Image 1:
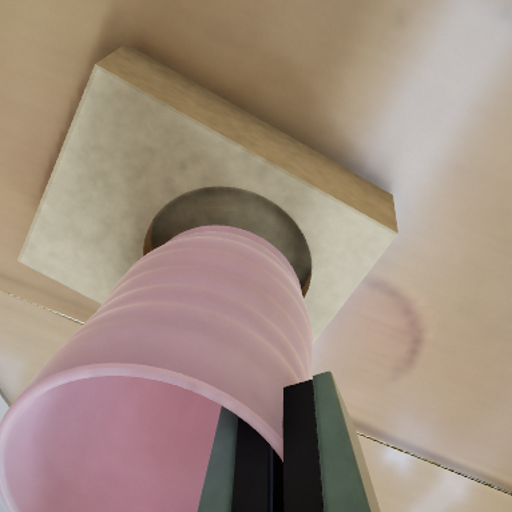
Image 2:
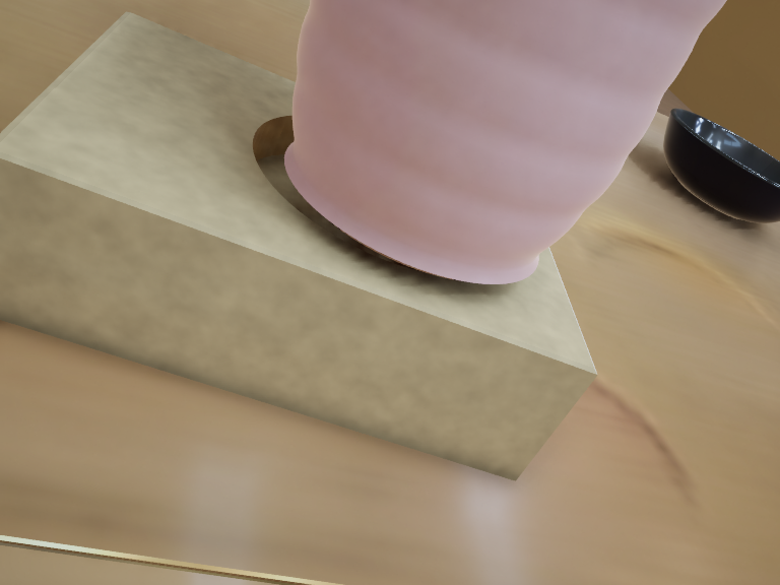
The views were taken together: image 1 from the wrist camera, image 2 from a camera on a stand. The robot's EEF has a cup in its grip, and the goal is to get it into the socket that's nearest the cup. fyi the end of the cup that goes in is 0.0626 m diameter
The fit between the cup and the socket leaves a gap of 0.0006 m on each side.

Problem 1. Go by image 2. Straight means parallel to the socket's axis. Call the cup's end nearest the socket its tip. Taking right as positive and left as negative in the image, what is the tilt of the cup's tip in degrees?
3°

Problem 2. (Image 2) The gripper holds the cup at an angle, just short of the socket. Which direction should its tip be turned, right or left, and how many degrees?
Left, 3 degrees

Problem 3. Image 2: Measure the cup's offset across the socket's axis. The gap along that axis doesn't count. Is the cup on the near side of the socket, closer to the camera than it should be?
Yes

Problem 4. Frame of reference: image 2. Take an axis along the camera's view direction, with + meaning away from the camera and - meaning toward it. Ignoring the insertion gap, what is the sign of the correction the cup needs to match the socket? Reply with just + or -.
+

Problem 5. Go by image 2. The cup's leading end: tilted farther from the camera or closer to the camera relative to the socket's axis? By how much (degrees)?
closer, 1°
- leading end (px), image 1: [223, 295]
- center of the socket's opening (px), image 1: [226, 265]
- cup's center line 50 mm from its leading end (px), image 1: [192, 376]
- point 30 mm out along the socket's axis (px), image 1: [210, 310]
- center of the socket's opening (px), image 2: [385, 189]
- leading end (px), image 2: [412, 208]
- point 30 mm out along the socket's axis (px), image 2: [443, 71]
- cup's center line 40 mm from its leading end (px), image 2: [492, 35]
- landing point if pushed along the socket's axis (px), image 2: [407, 218]
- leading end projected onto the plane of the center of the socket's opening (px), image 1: [225, 291]
